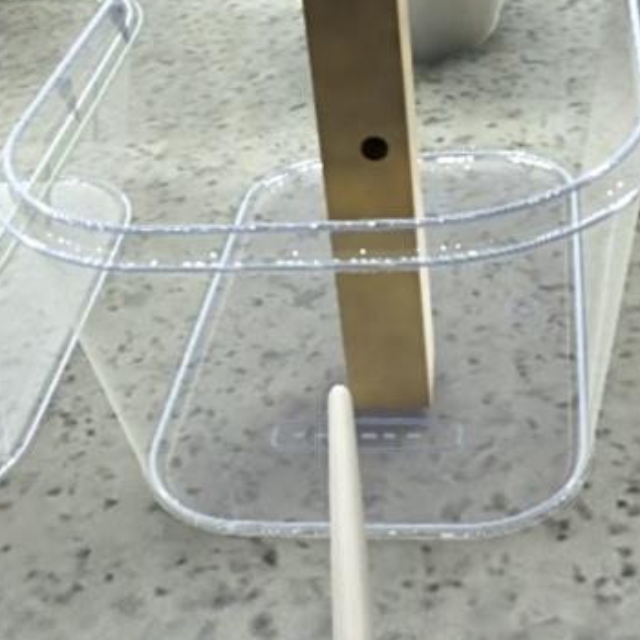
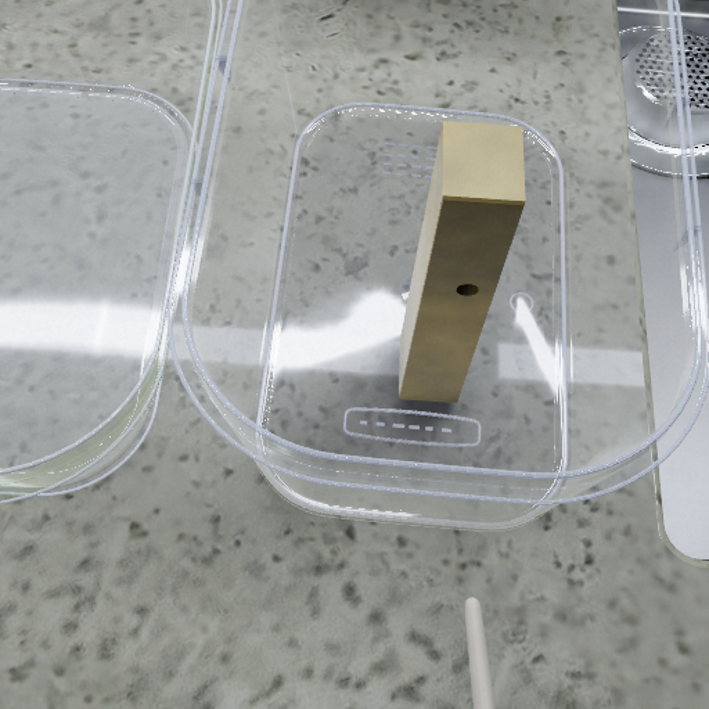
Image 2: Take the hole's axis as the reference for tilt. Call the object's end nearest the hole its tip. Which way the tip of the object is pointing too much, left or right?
It points too much to the left.
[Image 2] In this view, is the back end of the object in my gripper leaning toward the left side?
No
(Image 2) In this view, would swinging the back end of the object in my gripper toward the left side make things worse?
No
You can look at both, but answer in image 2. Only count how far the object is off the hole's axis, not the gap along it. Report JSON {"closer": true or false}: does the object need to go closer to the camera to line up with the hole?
{"closer": false}
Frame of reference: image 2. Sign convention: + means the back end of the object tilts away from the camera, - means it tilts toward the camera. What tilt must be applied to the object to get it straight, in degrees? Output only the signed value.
-6
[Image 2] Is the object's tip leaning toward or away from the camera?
It's leaning toward the camera.
